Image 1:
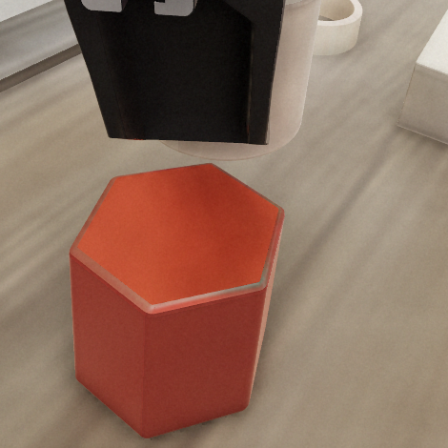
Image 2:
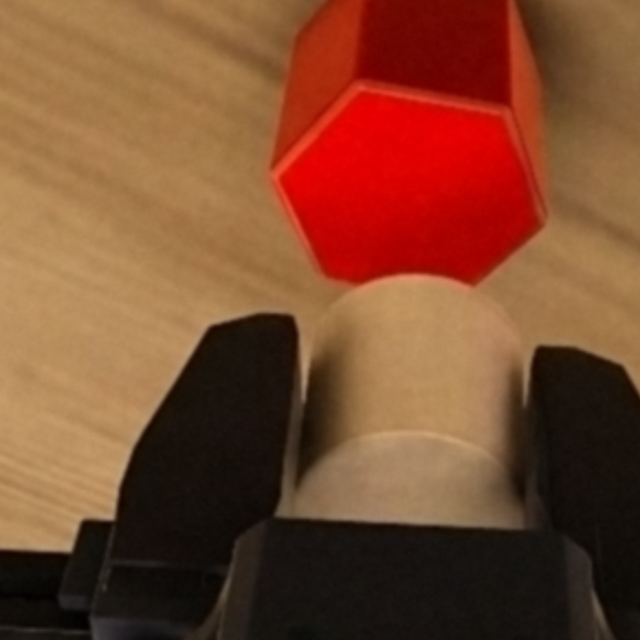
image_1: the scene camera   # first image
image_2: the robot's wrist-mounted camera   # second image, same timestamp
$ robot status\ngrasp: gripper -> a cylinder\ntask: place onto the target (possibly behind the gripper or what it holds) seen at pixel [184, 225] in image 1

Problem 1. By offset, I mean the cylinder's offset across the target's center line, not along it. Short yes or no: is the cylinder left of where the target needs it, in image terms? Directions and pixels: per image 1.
No

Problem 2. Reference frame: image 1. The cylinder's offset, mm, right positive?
5.2 mm

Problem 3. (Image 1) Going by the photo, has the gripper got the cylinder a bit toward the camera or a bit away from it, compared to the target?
A bit away from the camera, 2.0 mm.

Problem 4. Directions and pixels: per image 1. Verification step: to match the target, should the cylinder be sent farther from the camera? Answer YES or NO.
NO
